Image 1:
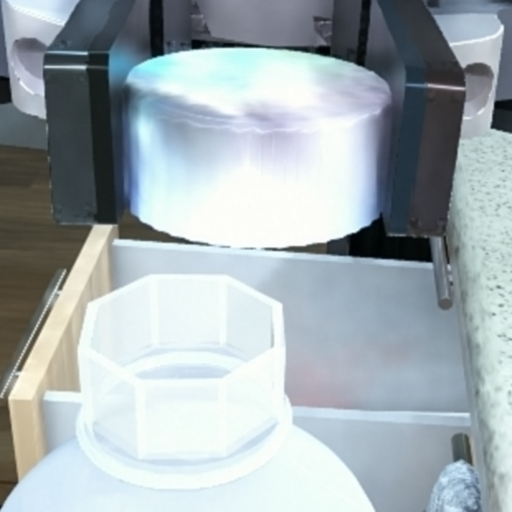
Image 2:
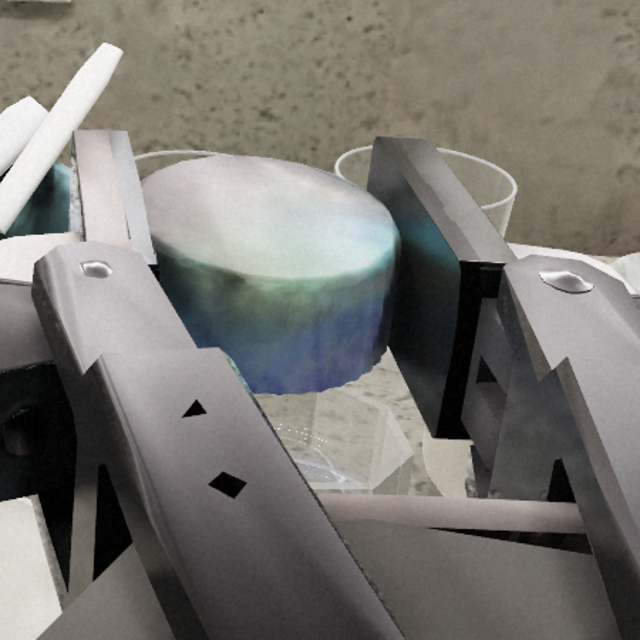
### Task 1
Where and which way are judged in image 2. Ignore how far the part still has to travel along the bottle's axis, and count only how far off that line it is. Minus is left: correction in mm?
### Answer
8.1 mm
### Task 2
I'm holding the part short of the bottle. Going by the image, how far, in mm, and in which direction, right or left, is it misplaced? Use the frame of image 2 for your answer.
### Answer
8.1 mm, left
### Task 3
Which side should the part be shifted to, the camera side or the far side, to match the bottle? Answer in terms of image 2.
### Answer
The far side, 5.5 mm.
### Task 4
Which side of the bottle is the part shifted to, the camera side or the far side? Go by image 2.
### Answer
The camera side, 5.5 mm.
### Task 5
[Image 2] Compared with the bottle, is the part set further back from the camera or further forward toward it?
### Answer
Further forward
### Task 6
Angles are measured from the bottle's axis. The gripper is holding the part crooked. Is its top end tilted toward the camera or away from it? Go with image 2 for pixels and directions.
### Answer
toward
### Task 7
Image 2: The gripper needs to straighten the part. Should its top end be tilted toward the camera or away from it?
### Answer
away
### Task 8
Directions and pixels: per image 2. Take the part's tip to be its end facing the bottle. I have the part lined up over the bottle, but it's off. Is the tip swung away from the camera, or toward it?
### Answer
Away from the camera.
